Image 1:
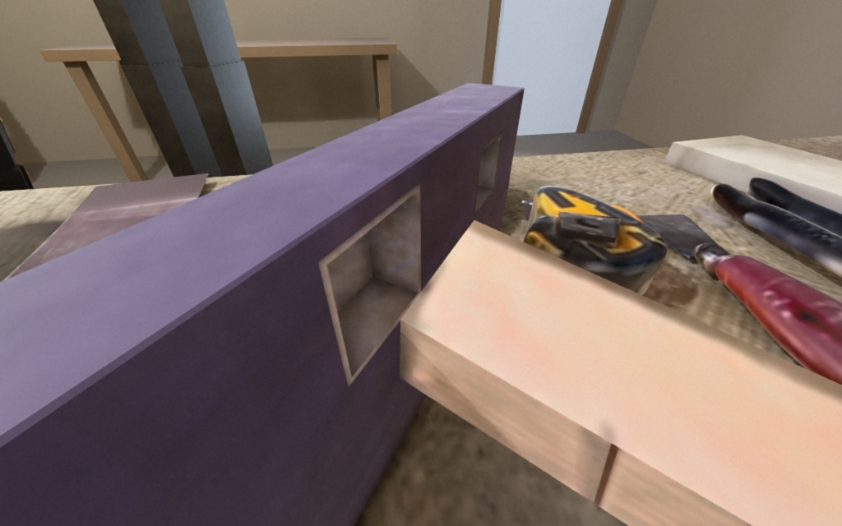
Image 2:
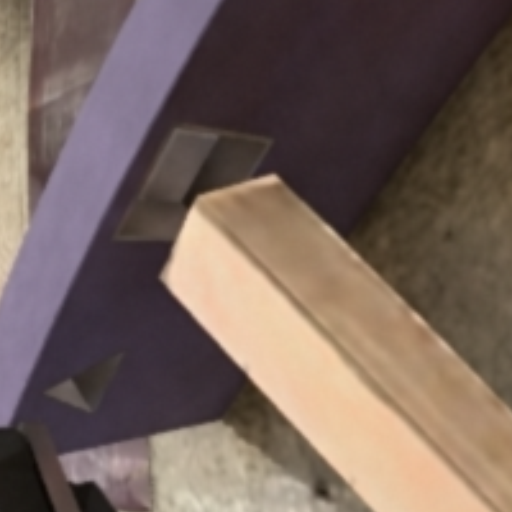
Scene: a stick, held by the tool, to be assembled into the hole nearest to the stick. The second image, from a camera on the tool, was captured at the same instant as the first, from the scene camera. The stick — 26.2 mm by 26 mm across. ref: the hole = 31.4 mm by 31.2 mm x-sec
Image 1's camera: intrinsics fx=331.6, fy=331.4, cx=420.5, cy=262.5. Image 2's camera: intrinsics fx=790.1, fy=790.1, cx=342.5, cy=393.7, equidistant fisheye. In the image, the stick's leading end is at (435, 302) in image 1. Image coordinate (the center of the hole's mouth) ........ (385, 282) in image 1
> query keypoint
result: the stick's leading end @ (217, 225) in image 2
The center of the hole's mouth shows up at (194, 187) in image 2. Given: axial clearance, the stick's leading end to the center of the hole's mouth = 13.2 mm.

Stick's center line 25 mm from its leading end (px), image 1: (552, 367)
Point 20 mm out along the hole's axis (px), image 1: (468, 312)
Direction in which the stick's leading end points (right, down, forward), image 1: [-0.85, -0.44, 0.28]
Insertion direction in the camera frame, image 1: [-0.88, -0.28, 0.37]
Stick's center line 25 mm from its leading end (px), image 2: (286, 296)
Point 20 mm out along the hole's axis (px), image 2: (238, 238)
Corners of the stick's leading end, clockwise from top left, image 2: (197, 196), (274, 174), (233, 249), (159, 277)
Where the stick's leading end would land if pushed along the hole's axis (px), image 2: (188, 191)
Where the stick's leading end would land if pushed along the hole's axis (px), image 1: (381, 283)

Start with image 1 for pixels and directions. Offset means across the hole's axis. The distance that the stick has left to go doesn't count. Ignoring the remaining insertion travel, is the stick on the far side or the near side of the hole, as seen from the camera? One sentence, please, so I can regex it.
It is on the near side.

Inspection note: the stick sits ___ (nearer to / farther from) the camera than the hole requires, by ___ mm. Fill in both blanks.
Nearer to, 1.7 mm

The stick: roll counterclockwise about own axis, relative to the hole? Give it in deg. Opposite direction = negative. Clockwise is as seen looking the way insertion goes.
11

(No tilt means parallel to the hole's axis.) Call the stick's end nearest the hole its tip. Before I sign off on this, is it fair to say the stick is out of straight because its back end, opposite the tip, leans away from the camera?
Yes

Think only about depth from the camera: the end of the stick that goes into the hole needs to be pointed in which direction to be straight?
Away from the camera

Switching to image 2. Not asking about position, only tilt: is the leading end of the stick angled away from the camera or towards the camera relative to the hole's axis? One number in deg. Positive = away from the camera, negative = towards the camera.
-10

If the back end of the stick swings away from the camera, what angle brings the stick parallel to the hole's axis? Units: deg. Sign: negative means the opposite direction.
-10
